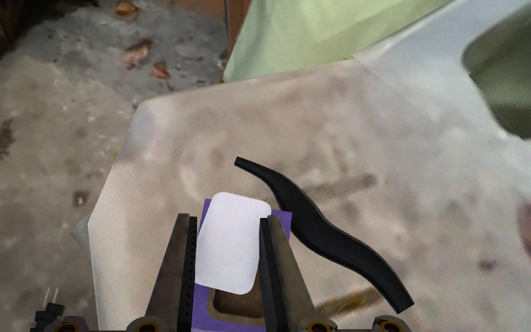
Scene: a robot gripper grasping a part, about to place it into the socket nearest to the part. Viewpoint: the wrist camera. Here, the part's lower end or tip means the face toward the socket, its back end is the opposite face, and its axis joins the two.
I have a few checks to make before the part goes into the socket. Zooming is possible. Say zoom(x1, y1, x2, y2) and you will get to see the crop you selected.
zoom(140, 132, 340, 332)
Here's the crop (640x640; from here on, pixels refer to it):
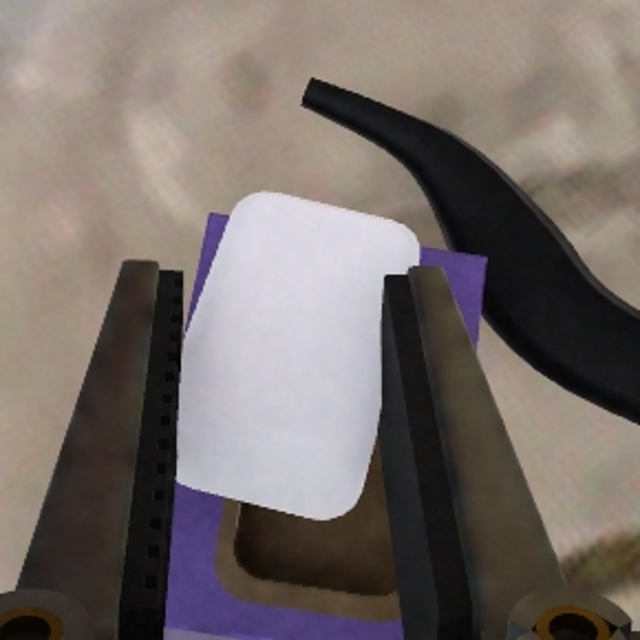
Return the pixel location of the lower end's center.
(291,379)
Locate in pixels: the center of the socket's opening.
(337,451)
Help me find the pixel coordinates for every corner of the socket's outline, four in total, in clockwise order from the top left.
(273,312), (439,339), (406,601), (226,574)
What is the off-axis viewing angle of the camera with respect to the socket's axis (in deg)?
14.9°
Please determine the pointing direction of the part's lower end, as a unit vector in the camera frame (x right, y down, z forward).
[-0.11, 0.66, 0.74]
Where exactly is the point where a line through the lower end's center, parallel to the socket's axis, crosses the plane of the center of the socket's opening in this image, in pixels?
(282,445)
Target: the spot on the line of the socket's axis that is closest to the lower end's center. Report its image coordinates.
(354,386)
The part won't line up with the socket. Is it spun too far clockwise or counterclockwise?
It's spun 6.4° too far clockwise.
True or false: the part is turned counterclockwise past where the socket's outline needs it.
False
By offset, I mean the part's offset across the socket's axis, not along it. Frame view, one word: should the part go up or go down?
down
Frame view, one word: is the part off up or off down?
up
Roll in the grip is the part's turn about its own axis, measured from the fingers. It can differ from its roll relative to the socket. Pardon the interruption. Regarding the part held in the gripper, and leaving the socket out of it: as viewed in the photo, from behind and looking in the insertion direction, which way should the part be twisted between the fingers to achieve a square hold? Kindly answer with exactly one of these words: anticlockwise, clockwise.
anticlockwise
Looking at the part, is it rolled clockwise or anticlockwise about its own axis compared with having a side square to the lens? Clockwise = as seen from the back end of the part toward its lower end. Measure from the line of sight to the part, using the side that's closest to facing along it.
clockwise
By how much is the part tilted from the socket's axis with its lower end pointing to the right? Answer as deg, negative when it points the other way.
-0.4
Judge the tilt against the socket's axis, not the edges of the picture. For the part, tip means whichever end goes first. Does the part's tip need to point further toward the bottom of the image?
No
